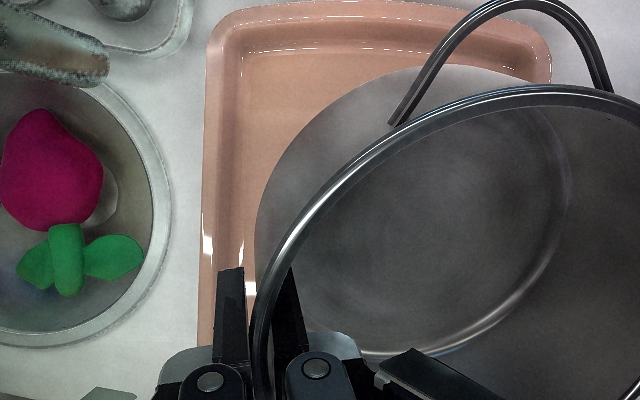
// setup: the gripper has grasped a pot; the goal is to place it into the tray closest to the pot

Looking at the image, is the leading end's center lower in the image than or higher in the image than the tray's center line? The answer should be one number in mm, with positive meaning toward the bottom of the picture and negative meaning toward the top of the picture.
-22.6
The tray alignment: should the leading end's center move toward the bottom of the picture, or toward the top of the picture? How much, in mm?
down, 22.6 mm
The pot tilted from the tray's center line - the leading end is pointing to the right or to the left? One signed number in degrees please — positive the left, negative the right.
13
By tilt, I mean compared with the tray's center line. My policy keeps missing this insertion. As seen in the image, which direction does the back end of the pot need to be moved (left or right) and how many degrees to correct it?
Left, 13 degrees
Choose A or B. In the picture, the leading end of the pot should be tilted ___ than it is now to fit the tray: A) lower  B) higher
A
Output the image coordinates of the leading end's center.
(417, 227)
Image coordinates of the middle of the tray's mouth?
(362, 253)
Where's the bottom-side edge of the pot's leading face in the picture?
(397, 349)
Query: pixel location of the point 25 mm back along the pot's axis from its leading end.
(446, 266)
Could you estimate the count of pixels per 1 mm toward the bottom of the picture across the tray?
2.1
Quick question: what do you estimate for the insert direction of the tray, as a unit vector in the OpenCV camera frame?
[0.05, -0.14, 0.99]
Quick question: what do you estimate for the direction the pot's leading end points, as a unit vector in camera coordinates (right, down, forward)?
[-0.19, -0.42, 0.89]
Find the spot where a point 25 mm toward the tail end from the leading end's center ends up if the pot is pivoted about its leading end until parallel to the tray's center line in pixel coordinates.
(429, 243)
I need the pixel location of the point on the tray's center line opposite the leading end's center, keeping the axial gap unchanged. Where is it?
(368, 289)
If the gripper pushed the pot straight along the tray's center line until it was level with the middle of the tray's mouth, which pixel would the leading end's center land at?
(400, 204)
